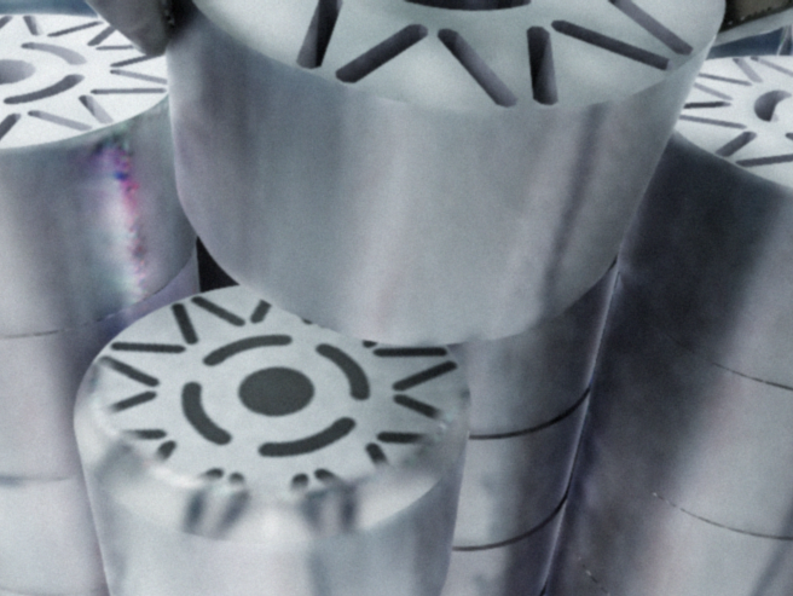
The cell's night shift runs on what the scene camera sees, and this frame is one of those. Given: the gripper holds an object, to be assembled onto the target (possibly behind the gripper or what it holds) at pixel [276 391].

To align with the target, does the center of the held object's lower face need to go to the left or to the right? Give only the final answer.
left
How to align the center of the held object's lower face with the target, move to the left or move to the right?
left
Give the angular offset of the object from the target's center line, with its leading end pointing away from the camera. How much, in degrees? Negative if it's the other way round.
14
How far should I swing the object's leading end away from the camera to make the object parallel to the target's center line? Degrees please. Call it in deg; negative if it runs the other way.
-14
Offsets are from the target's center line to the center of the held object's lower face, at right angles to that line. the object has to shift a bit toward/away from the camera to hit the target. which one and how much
toward, 6.3 mm
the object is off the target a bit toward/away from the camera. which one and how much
away, 6.3 mm
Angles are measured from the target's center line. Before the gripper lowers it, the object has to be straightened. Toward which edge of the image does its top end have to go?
Left
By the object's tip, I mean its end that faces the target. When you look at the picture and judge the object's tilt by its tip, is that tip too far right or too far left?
The tip is too far left.
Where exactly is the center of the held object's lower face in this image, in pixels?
[404, 170]
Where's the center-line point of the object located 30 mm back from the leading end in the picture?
[431, 7]
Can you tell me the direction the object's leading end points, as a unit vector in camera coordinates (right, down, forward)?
[-0.10, 0.61, 0.78]
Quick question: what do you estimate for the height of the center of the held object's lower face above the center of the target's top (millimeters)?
43.6 mm
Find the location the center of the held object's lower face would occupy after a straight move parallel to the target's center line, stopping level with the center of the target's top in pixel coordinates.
[389, 372]
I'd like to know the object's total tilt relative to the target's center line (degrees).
14°
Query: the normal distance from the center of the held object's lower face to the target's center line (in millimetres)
22.8 mm
